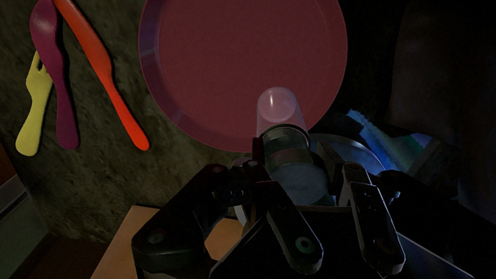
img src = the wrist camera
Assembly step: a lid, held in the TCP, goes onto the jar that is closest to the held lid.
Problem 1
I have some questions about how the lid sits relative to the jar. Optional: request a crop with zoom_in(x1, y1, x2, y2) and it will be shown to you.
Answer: zoom_in(230, 100, 340, 210)
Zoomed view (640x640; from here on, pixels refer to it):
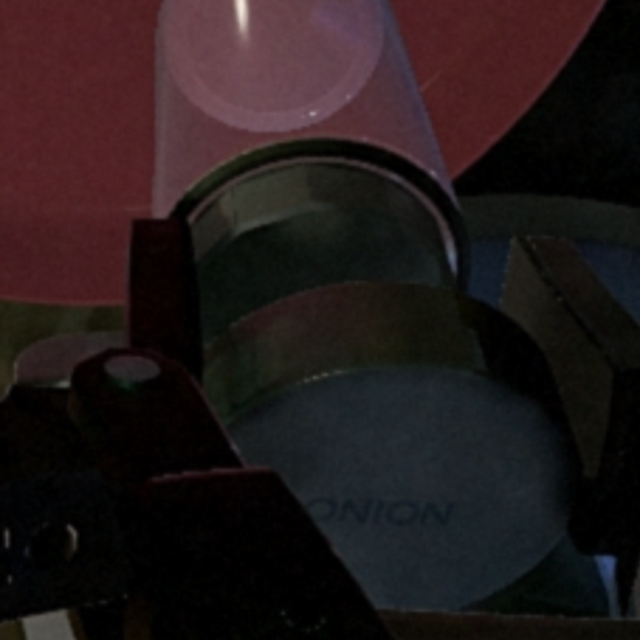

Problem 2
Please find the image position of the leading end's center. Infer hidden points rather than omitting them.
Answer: [360, 421]

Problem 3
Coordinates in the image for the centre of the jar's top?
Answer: [316, 321]

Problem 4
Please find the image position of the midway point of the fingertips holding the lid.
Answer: [332, 297]

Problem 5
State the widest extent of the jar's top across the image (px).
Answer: 289 px

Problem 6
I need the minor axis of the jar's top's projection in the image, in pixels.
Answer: 224 px

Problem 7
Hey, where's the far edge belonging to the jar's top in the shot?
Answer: [334, 427]

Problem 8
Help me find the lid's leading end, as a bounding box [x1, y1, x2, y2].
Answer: [170, 278, 555, 540]

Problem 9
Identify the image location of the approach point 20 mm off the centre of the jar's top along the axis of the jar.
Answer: [332, 425]

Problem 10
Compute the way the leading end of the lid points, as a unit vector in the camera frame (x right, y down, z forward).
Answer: [0.01, -0.63, 0.78]

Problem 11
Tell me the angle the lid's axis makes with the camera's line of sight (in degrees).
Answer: 47.9°

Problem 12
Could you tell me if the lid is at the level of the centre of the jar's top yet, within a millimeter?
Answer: no

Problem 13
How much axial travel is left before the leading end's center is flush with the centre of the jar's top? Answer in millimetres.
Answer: 23.1 mm

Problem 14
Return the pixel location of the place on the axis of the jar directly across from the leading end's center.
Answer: [335, 444]

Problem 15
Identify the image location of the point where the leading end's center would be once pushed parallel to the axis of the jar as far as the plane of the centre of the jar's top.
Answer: [338, 300]

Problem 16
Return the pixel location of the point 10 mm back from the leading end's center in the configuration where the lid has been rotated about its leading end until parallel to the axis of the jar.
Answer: [371, 483]

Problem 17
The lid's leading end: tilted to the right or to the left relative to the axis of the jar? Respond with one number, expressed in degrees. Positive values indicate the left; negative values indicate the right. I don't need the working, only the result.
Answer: 0.3

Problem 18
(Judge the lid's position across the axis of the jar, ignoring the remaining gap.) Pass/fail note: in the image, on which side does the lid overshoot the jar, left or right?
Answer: Right

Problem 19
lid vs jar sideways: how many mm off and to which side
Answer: 3.2 mm, right

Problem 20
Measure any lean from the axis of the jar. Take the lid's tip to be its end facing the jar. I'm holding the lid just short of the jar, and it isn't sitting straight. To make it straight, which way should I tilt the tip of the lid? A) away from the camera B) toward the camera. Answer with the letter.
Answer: A

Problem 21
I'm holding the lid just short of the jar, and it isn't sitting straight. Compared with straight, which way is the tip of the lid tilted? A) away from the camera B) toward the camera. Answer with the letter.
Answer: B

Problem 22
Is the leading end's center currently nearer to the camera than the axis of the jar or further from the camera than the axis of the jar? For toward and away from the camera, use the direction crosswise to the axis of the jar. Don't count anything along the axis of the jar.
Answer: nearer
